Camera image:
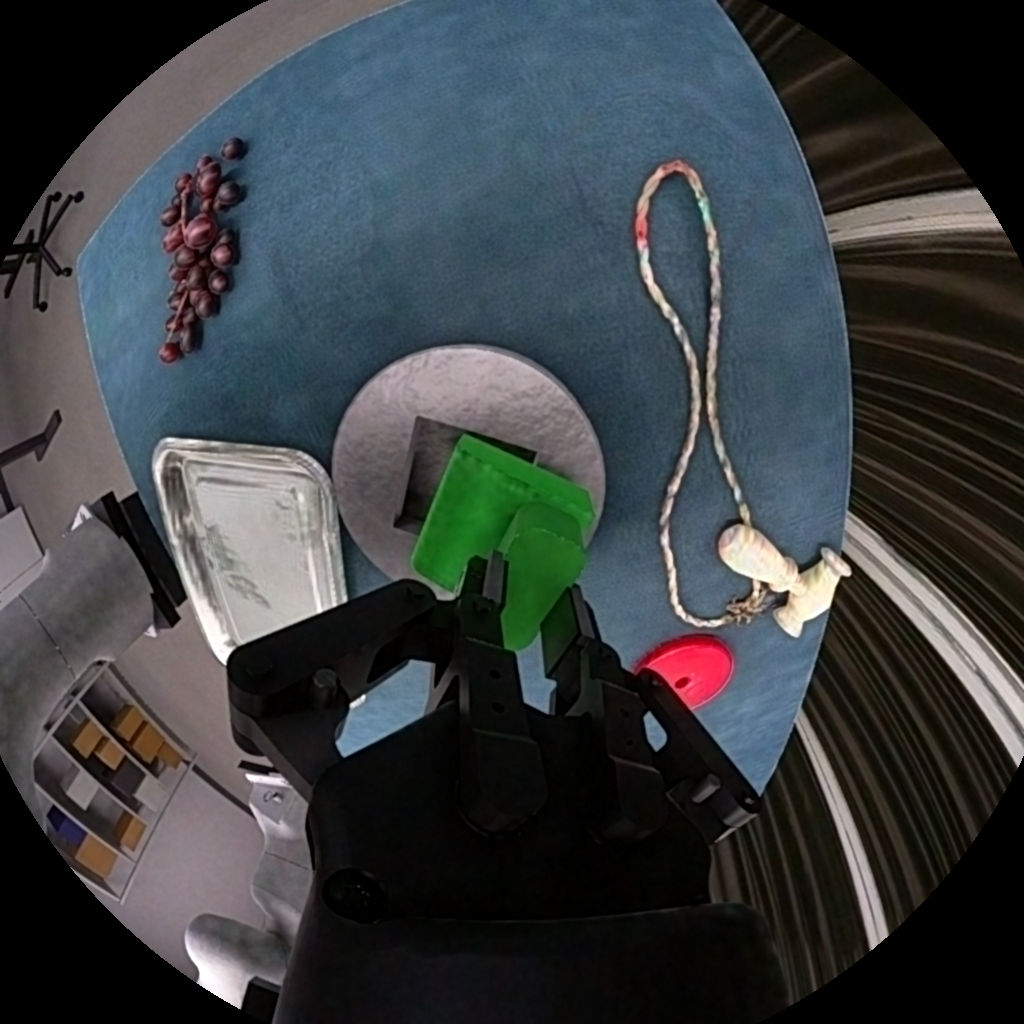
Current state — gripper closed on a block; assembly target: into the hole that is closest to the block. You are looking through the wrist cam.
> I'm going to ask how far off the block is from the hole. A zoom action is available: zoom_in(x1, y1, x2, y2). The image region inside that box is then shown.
zoom_in(260, 290, 650, 680)
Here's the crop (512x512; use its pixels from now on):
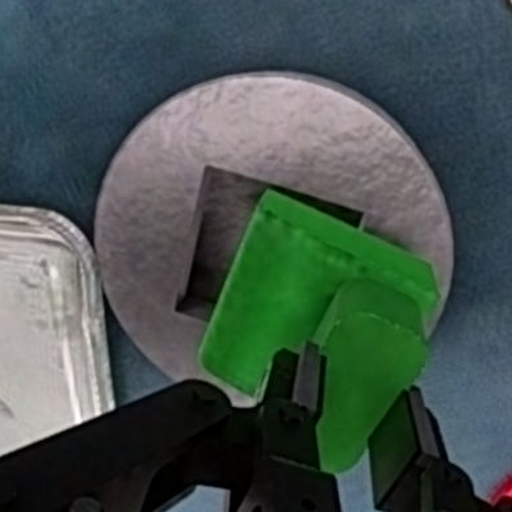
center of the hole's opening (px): [263, 265]
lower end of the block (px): [314, 301]
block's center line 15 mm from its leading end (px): [309, 321]
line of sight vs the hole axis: 24.8 degrees
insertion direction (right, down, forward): [0.06, -0.43, 0.90]
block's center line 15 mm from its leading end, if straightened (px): [310, 320]
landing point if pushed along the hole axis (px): [319, 274]
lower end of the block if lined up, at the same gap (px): [252, 290]
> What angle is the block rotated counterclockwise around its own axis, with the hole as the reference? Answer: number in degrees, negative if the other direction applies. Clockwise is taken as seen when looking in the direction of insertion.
-7.3
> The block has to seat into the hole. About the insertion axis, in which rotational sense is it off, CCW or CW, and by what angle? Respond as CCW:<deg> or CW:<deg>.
CW:7.3
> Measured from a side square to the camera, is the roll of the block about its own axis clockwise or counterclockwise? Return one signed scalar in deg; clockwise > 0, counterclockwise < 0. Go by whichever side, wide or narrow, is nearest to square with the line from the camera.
13.6
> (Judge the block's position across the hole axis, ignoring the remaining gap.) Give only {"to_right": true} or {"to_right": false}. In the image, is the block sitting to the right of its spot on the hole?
{"to_right": true}
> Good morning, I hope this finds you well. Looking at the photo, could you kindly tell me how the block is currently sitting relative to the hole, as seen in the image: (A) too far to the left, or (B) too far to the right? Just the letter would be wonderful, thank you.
B
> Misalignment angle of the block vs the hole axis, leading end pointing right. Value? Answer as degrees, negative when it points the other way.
0.3
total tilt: 1.1 degrees
